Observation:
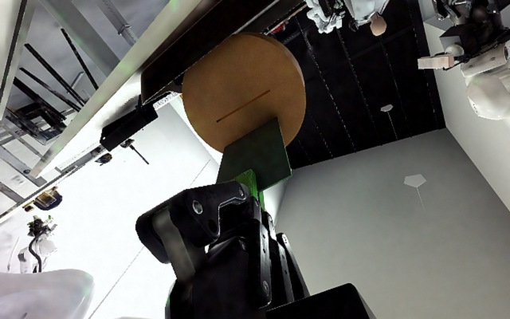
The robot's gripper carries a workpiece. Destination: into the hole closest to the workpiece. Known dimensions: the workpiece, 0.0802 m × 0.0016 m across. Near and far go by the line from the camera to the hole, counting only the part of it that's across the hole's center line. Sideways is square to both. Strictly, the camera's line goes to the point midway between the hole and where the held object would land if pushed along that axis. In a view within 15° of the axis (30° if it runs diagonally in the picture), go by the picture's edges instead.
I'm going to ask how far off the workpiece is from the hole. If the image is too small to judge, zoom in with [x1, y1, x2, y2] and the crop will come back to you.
[210, 60, 340, 190]
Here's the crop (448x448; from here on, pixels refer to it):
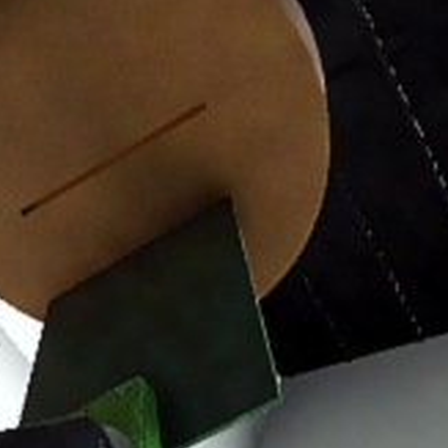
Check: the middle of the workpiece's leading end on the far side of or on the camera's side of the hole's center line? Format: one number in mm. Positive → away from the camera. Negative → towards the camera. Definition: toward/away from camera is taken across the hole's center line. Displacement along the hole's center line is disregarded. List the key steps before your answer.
Leading end at (136, 251), hole at (107, 162)
Gap along the axis ≈ 5.9 mm
Pushed straight in, it lands at (139, 244)
Its miss has a component of 55.8 px away from the camera
Scale that way ≈ 2.5 px/mm
Offset = 55.8 / 2.5 = 22.3 mm
Answer: 22.3
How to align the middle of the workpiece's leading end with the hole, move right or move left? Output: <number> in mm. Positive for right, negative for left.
-24.0
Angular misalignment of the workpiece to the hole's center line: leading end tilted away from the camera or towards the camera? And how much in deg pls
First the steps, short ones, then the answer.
Leading end at (136, 251)
50 mm back along its center line: (133, 320)
If it were straight, that would be at (106, 320)
The difference has a component of 11.5 px towards the camera
At about 2.68 px/mm, that's 11.5 / 2.68 = 4.3 mm
Its back end leans asin(4.3 / 50) = 5° that way, so its leading end points away from the camera
Answer: Away, 5°
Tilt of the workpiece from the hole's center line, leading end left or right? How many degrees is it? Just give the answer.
Left, 8°
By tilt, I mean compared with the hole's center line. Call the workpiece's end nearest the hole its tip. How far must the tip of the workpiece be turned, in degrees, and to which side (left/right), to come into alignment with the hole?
8 degrees, right
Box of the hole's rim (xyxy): [19, 101, 207, 216]
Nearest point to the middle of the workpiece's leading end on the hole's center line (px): (103, 168)
